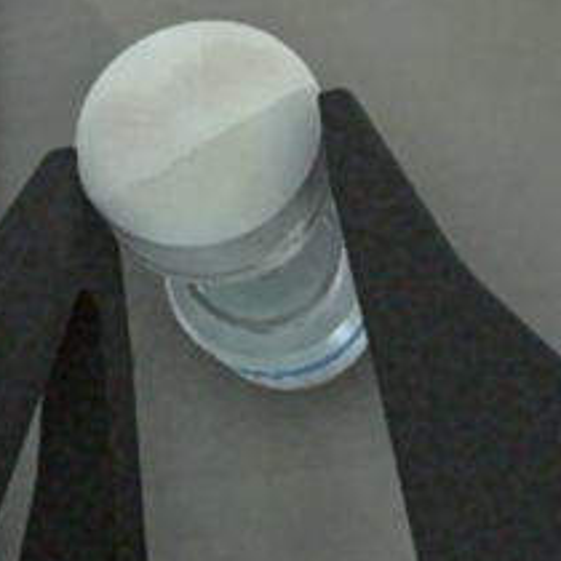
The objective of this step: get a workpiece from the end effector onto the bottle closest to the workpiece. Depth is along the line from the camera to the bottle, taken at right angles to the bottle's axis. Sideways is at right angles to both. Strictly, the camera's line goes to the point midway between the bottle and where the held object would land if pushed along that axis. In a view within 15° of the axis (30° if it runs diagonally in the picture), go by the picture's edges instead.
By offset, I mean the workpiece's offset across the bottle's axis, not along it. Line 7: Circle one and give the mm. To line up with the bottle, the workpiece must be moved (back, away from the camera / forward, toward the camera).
Forward, toward the camera, 6.2 mm

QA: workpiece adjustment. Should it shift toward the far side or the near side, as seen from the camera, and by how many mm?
Near side, 6.2 mm
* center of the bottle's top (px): (259, 248)
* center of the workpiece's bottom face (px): (217, 171)
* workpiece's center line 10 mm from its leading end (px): (199, 134)
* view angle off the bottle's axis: 17°
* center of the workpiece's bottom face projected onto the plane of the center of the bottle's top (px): (238, 208)
